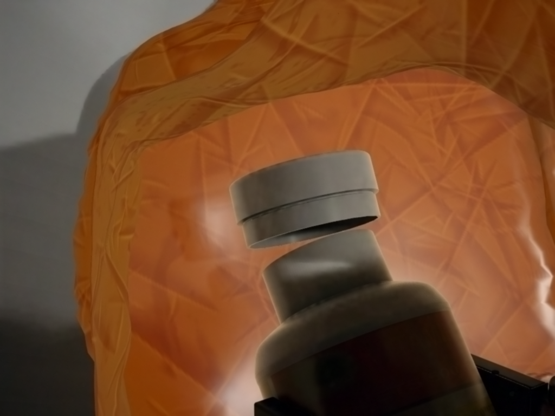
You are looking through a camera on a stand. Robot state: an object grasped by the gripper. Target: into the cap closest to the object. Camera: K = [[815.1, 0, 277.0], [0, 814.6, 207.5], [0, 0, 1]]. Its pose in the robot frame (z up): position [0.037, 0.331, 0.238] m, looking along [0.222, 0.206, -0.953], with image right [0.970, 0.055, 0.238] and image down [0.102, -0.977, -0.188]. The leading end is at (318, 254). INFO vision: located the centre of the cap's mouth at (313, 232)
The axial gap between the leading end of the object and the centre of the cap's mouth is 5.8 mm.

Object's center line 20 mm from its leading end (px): (344, 322)
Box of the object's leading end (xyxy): [262, 229, 373, 279]
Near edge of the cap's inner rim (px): (312, 226)
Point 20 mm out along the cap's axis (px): (331, 305)
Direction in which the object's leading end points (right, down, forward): [-0.34, -0.89, 0.30]
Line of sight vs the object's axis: 77°
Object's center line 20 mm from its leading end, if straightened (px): (335, 326)
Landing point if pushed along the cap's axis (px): (313, 234)
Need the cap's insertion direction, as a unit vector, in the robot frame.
[-0.29, 0.96, 0.00]
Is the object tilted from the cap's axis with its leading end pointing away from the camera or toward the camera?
Away
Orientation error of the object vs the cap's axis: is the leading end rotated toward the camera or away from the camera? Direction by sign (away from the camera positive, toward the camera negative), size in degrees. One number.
+10
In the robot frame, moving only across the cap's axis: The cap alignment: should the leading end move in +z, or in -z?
+z
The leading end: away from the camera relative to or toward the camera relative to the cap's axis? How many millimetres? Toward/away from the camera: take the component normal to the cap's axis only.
Can't tell exactly from this view: somewhere between 3.0 mm away and 15.0 mm away. A closer look or another angle would help.
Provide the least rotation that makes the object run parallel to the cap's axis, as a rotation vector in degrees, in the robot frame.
[11, 3, -4]
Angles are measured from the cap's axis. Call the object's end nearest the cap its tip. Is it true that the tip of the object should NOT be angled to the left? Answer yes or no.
yes
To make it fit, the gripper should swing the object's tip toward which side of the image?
Right
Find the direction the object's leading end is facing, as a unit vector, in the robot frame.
[-0.36, 0.91, -0.20]
